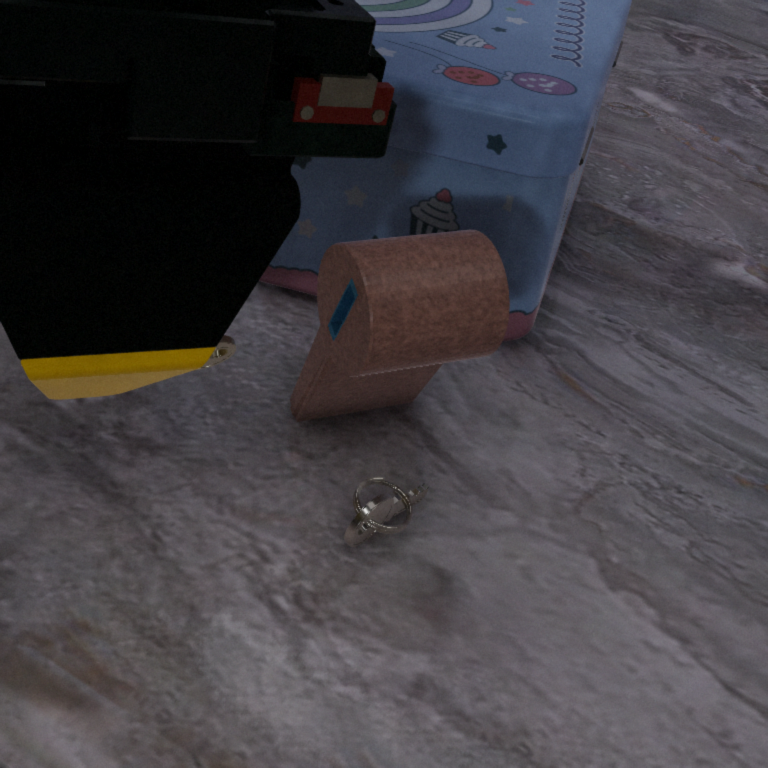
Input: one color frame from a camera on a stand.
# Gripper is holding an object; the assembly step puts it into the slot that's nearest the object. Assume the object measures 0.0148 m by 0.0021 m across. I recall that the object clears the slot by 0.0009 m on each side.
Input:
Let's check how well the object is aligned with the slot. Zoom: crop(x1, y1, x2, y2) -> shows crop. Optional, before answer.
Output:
crop(170, 220, 400, 450)
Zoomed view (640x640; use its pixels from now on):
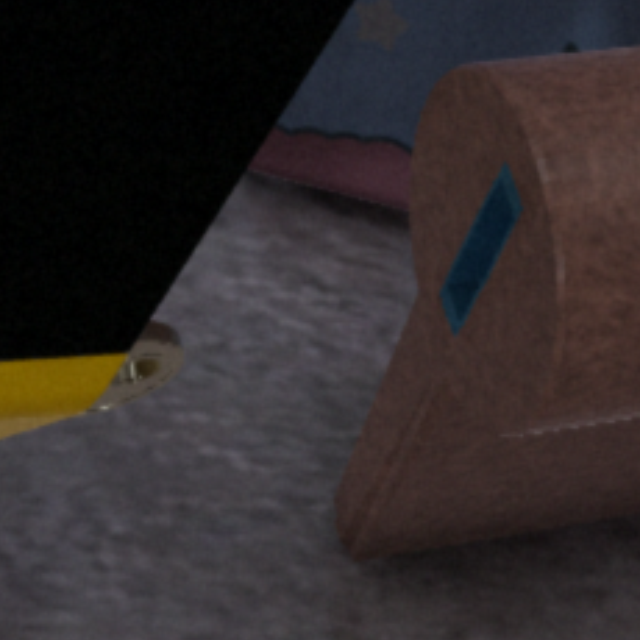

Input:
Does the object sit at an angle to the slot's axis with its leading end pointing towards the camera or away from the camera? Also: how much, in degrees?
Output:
13° towards

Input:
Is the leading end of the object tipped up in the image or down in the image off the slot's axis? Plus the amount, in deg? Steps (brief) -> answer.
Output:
Leading end at (182, 346)
10 mm back along its center line: (60, 379)
If it were straight, that would be at (60, 362)
The difference has a component of 17.2 px down in the image
At about 12.69 px/mm, that's 17.2 / 12.69 = 1.4 mm
Its tail end leans asin(1.4 / 10) = 8° that way, so its leading end points up in the image
Answer: 8° up

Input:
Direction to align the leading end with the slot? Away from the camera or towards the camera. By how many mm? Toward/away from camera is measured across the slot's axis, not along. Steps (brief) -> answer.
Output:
Leading end at (182, 346), slot at (479, 252)
Gap along the axis ≈ 25.0 mm
Pushed straight in, it lands at (469, 307)
Its miss has a component of 17.3 px away from the camera
Scale that way ≈ 4.59 px/mm
Offset = 17.3 / 4.59 = 3.8 mm
Answer: 3.8 mm towards

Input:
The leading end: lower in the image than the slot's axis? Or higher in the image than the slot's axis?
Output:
lower

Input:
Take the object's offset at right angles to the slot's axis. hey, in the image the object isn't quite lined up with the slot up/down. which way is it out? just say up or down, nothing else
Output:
down

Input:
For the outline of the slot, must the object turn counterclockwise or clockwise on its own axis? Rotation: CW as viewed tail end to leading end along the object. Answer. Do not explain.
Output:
counterclockwise

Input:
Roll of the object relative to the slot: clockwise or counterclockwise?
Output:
clockwise

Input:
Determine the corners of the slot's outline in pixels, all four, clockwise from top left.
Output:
(500, 176), (515, 218), (460, 324), (446, 284)

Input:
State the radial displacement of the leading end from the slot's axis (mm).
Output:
5.8
